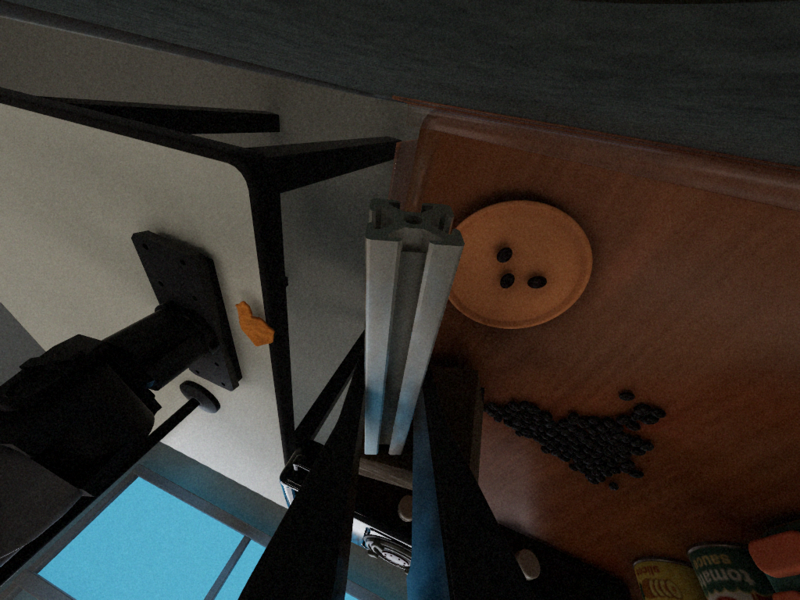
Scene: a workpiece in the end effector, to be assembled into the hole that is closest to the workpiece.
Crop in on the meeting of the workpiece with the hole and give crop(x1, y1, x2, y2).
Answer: crop(280, 350, 440, 510)
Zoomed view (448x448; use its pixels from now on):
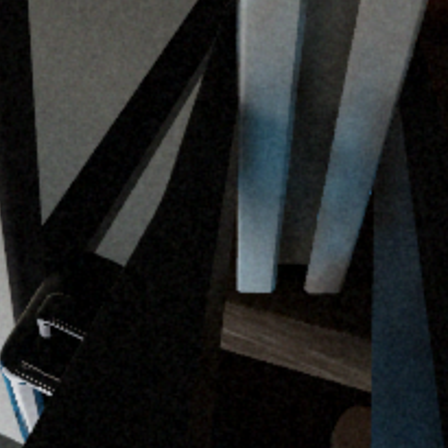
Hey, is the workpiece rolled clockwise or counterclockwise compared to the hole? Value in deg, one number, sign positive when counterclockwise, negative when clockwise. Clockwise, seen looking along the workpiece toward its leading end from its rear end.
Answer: 18
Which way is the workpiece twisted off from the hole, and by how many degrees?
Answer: Counterclockwise, 18°
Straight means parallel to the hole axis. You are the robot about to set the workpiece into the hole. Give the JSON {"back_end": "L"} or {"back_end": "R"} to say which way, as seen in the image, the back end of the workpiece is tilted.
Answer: {"back_end": "R"}
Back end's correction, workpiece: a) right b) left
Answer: b
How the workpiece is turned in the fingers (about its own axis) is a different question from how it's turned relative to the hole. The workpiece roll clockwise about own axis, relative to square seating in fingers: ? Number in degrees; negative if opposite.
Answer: 0
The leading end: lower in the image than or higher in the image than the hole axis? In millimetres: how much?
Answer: lower, 4.2 mm
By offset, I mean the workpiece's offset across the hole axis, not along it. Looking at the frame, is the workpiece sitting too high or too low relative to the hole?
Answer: Too low
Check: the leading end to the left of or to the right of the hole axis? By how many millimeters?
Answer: left, 2.0 mm
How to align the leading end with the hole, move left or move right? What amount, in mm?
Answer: right, 2.0 mm
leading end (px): (291, 236)
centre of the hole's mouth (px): (309, 226)
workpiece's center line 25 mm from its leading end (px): (298, 184)
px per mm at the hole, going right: 4.4
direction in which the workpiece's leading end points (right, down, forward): [-0.09, 0.73, 0.68]
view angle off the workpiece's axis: 20°
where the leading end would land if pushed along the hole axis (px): (299, 247)
